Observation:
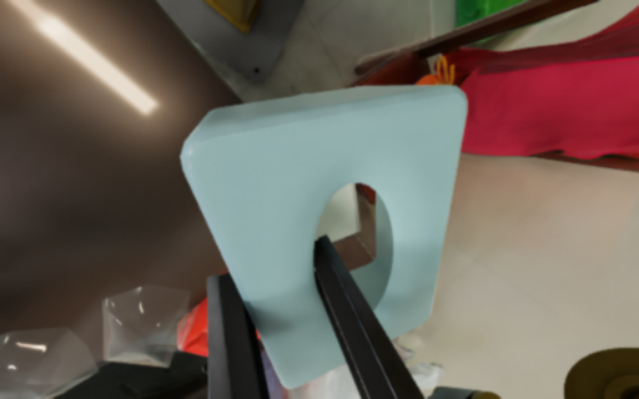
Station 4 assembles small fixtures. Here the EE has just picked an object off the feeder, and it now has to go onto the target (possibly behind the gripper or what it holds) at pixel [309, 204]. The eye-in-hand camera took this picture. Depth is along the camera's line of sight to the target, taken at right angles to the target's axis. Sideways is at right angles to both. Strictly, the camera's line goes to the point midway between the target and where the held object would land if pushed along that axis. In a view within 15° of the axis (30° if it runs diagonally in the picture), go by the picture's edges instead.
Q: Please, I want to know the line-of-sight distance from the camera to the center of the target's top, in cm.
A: 18.0 cm

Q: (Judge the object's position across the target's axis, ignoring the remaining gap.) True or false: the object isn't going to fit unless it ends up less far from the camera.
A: False

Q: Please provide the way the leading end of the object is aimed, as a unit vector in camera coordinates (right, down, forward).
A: [-0.34, -0.39, 0.86]

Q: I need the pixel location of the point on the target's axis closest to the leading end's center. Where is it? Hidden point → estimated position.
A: (316, 215)

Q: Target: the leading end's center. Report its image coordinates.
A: (315, 210)

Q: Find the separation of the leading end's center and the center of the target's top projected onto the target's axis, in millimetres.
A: 19.0 mm

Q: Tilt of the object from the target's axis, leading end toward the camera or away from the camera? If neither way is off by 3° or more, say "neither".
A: neither

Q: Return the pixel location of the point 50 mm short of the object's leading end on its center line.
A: (343, 248)

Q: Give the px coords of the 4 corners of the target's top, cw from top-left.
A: (232, 165), (350, 131), (361, 231), (275, 266)

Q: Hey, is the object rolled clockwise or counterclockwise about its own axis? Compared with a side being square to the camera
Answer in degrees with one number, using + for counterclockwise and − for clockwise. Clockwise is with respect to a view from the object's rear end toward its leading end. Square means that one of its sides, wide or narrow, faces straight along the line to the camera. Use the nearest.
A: -23

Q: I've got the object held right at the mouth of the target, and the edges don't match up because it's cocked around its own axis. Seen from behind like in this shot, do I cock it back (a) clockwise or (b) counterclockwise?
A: b

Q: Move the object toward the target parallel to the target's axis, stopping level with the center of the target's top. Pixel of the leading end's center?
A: (308, 200)
